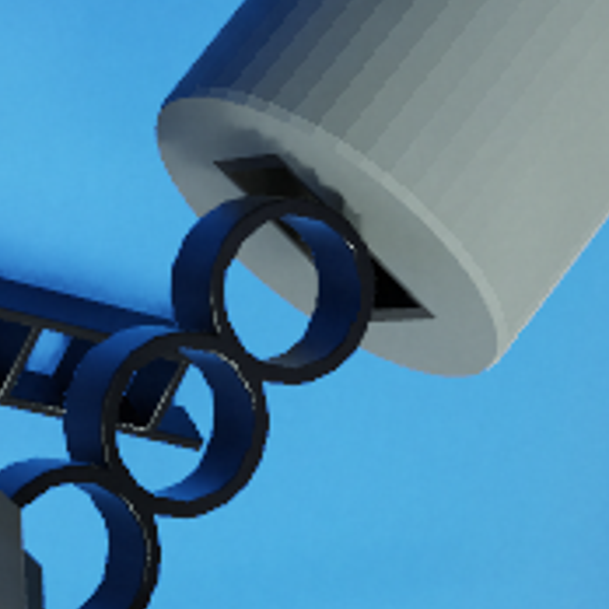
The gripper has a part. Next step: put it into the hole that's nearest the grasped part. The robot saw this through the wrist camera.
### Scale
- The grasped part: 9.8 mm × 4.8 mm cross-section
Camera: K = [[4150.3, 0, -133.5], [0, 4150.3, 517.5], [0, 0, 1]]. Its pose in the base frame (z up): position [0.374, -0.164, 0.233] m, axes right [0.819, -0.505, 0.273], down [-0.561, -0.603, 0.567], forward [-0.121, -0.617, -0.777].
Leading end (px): [329, 219]
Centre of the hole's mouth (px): [323, 239]
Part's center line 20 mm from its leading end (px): [94, 509]
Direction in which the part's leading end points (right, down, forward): [0.63, -0.76, 0.17]
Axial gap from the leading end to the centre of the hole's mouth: 0.8 mm
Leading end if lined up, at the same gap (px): [314, 251]
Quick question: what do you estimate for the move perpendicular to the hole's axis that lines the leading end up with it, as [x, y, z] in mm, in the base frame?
[-1.5, -3.6, -3.0]
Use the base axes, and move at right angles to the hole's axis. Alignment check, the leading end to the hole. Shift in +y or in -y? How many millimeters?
-y, 3.6 mm
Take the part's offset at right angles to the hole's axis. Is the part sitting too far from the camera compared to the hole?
No
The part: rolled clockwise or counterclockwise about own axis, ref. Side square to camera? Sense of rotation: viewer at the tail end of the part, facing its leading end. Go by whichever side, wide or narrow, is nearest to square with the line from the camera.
Clockwise
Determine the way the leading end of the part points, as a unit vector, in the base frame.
[0.92, 0.03, -0.39]
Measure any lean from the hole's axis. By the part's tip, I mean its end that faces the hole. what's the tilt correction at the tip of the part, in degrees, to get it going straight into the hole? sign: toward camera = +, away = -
-4°
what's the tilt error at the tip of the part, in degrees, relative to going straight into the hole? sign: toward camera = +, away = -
+4°
